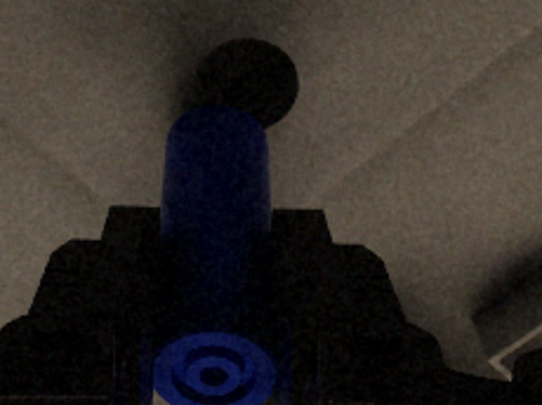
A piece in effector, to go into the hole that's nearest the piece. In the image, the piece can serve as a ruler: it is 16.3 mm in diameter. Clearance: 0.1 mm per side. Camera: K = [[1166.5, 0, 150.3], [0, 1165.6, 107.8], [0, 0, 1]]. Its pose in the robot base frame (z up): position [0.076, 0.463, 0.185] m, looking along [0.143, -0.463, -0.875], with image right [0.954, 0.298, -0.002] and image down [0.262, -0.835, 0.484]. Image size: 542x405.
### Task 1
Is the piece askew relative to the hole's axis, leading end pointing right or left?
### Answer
right
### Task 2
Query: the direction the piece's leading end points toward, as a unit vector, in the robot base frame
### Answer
[0.02, 0.11, -0.99]
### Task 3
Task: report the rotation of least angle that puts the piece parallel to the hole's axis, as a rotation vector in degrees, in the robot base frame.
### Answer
[-6, 1, 0]
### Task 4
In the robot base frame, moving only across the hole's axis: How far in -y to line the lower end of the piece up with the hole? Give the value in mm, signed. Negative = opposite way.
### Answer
-9
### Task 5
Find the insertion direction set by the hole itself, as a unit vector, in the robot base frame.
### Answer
[0.00, 0.00, -1.00]
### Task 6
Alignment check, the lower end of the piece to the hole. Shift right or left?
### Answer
right
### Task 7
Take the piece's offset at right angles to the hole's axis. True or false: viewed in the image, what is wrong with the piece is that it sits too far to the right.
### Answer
False
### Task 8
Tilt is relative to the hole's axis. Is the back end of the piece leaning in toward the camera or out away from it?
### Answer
away
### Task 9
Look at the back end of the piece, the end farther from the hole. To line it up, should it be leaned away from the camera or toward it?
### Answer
Toward it
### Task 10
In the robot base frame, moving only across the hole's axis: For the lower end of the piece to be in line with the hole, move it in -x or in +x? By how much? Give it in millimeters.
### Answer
+x, 2 mm
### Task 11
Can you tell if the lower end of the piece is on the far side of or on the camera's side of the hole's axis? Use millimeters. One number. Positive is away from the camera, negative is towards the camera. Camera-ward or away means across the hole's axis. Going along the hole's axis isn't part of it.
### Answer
7
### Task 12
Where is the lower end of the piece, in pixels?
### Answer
(216, 145)
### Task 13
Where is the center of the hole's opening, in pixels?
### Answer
(245, 86)
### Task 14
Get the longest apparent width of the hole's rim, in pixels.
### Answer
106 px
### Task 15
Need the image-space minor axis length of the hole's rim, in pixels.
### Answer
92 px
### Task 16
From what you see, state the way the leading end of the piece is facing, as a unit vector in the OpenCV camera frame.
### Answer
[0.05, -0.56, 0.82]
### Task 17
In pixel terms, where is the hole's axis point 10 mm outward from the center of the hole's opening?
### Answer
(249, 117)
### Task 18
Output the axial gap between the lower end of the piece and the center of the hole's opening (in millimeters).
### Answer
5 mm
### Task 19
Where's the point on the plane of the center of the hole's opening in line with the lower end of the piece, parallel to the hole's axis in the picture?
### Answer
(215, 128)
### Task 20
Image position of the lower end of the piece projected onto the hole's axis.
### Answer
(247, 102)
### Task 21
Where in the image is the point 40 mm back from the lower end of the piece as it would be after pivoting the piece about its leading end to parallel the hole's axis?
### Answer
(231, 304)
